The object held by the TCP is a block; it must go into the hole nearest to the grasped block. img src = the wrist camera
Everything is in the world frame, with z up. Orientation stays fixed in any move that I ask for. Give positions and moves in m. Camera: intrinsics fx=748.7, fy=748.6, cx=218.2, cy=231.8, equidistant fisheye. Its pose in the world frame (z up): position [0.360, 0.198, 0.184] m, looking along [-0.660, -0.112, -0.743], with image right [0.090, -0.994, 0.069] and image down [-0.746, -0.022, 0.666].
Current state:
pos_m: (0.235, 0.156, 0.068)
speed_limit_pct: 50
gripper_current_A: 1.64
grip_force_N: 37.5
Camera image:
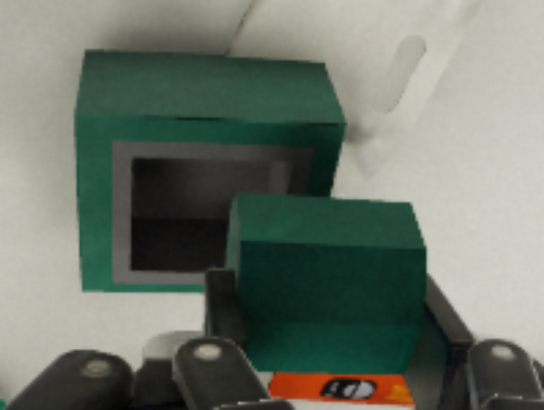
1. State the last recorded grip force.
37.5 N
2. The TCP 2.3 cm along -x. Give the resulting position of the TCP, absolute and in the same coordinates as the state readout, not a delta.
(0.212, 0.156, 0.068)
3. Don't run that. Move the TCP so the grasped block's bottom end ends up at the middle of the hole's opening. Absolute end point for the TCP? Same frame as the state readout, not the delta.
(0.227, 0.180, 0.054)
